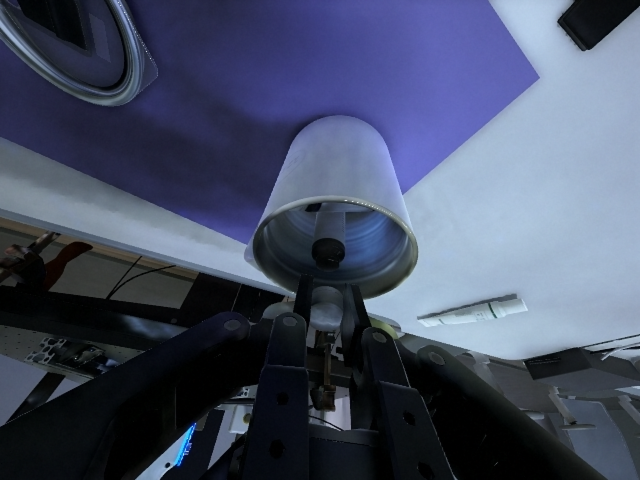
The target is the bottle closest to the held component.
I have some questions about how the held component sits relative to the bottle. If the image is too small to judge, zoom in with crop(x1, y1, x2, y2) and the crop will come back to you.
crop(240, 240, 370, 370)
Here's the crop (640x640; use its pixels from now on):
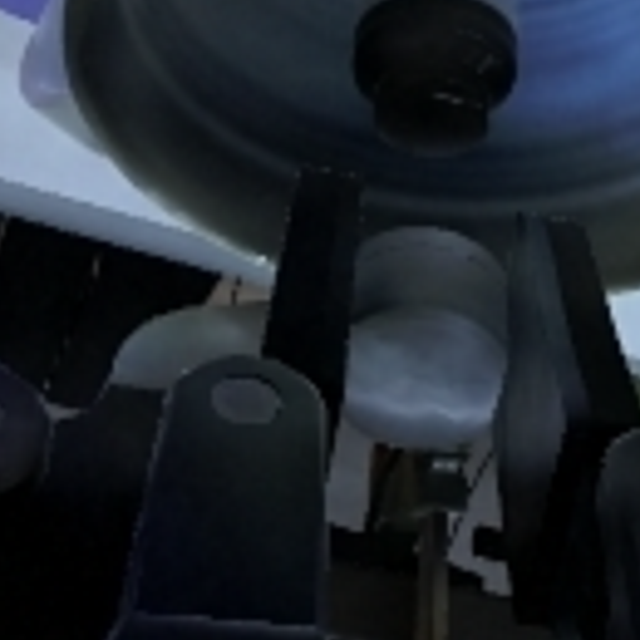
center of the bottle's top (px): (430, 123)
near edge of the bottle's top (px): (432, 87)
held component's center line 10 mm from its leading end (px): (418, 359)
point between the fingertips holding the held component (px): (427, 271)
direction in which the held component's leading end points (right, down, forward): [0.04, -0.43, 0.90]
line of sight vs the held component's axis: 41°
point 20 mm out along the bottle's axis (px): (421, 252)
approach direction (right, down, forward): [0.08, -0.72, 0.68]
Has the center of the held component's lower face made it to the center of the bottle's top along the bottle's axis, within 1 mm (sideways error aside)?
no
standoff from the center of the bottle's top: 27 mm
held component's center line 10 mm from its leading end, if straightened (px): (415, 379)
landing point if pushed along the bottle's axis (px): (433, 116)
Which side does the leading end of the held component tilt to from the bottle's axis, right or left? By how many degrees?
1° left
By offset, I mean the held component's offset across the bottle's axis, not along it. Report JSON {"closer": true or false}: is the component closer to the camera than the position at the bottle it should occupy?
{"closer": true}
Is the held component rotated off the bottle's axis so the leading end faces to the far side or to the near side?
far side
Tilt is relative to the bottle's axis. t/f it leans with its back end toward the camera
true
